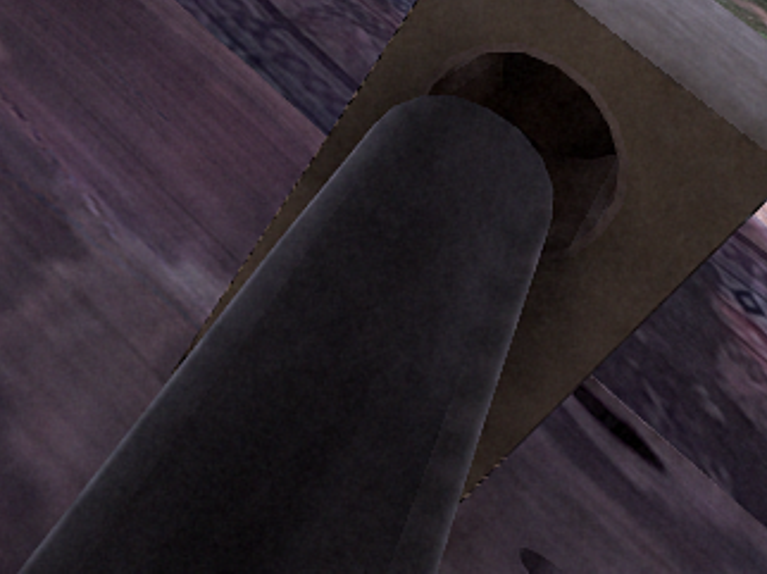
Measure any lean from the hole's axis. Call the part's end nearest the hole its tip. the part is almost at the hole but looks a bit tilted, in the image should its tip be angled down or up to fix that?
its tip should be angled down.
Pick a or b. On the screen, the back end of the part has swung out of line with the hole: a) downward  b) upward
a
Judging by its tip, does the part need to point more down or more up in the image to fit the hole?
down
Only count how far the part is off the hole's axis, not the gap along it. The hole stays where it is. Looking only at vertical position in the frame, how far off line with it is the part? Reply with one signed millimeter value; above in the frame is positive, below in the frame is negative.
-2 mm
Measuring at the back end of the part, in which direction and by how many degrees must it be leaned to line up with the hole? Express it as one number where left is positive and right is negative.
+4.4°
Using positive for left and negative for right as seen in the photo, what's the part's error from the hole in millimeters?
+5 mm
